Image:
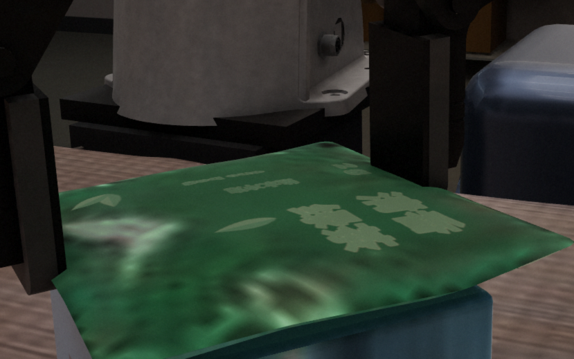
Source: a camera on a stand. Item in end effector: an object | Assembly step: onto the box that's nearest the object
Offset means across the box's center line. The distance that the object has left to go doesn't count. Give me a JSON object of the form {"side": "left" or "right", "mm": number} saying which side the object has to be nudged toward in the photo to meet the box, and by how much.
{"side": "left", "mm": 2.4}
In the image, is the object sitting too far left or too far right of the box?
Right
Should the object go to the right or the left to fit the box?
It should go to the left.
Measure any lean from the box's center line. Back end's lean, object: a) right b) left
b
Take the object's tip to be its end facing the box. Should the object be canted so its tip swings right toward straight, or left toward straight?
Left
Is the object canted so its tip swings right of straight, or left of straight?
Right
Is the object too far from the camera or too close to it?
Too close to the camera, by 4.4 mm.
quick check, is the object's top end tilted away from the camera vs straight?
yes
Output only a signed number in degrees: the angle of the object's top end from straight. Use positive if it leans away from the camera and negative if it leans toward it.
2
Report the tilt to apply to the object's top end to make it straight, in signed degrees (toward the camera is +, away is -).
+2°
